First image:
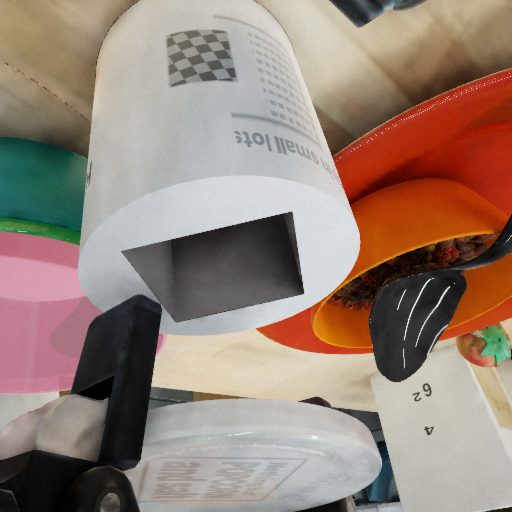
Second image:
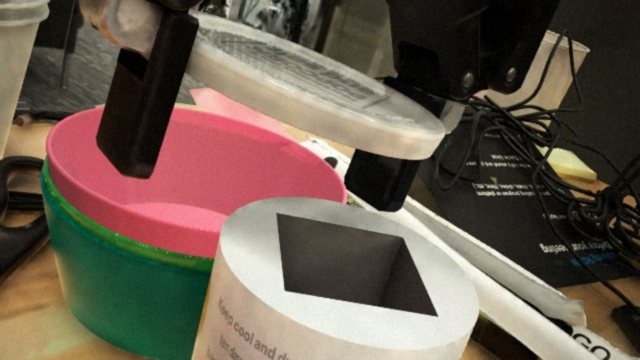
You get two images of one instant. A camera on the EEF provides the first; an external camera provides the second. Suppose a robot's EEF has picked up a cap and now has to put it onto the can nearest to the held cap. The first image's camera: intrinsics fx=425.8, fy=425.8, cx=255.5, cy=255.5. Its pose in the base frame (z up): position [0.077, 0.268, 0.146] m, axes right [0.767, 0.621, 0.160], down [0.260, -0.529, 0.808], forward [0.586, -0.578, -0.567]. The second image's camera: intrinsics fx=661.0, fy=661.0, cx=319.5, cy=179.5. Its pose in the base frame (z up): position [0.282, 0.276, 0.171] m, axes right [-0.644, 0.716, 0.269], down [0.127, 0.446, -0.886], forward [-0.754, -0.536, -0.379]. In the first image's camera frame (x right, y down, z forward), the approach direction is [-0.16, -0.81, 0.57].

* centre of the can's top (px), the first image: [225, 275]
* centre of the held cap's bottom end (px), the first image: [227, 458]
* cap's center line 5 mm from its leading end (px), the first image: [228, 478]
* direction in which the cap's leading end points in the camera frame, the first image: [-0.06, -0.74, 0.66]
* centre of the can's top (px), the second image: [351, 260]
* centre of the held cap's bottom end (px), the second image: [297, 92]
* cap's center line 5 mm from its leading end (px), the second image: [304, 75]
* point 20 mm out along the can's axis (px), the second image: [373, 197]
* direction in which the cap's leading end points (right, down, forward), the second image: [-0.38, 0.88, 0.28]
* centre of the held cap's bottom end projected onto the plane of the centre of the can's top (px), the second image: [260, 225]
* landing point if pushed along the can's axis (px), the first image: [212, 323]

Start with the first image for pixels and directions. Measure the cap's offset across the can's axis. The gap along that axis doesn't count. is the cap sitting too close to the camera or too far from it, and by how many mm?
too far from the camera, 27.0 mm

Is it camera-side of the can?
No.

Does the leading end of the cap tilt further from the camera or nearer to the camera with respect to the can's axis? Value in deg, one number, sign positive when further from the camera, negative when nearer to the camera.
7

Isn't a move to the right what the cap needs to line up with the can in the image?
Yes

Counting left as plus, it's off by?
5.5 mm

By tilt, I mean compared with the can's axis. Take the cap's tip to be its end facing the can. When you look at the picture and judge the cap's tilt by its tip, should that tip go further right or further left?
The tip should go further left.

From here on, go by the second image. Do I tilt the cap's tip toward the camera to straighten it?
No.

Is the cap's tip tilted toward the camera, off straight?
Yes.

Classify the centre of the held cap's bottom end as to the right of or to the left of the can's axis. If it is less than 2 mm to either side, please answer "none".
left

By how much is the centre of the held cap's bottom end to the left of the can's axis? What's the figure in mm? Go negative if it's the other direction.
27.3
